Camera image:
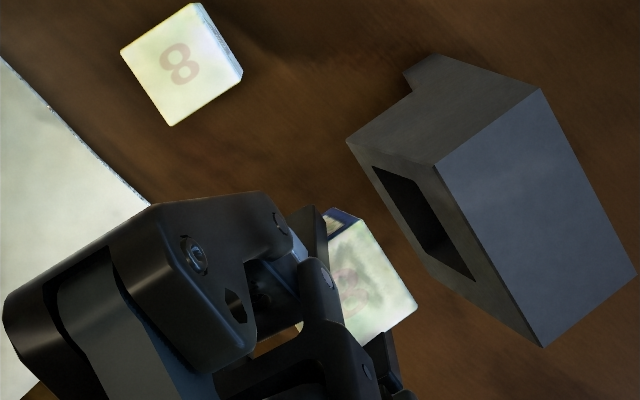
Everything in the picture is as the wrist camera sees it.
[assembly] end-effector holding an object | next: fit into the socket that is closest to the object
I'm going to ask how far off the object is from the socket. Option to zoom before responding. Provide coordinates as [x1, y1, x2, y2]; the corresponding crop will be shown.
[270, 140, 520, 390]
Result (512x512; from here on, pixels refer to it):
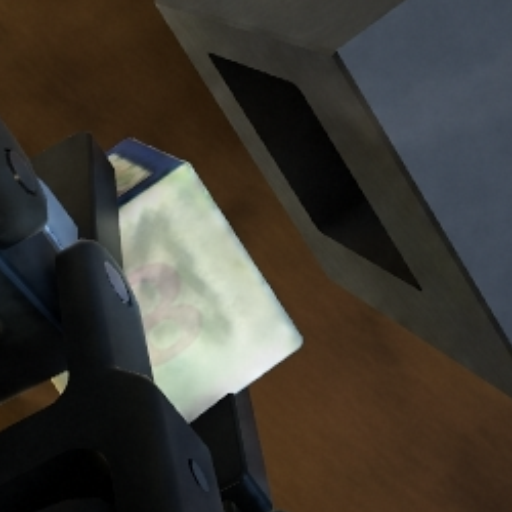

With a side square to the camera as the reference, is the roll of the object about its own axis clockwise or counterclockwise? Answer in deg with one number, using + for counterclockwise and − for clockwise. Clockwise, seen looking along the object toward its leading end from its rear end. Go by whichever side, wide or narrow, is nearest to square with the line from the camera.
-18.3

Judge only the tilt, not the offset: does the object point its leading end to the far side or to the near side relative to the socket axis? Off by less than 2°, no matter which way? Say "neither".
neither

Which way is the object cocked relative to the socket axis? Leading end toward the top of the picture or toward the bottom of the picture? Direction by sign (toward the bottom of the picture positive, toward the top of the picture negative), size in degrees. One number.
0.7

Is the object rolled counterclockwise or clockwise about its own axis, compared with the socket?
Counterclockwise

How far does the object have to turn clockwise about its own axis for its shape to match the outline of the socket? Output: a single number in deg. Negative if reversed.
4.6

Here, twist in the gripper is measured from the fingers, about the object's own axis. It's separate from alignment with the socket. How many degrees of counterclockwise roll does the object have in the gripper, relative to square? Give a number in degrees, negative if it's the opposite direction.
9.3

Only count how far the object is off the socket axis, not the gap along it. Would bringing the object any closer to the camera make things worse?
Yes

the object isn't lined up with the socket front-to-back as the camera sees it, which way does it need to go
back, away from the camera
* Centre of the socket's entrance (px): (308, 165)
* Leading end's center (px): (214, 233)
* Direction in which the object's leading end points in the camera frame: [0.81, -0.57, 0.13]
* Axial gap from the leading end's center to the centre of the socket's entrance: 17 mm
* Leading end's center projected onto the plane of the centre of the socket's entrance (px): (312, 160)
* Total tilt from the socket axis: 1.0°
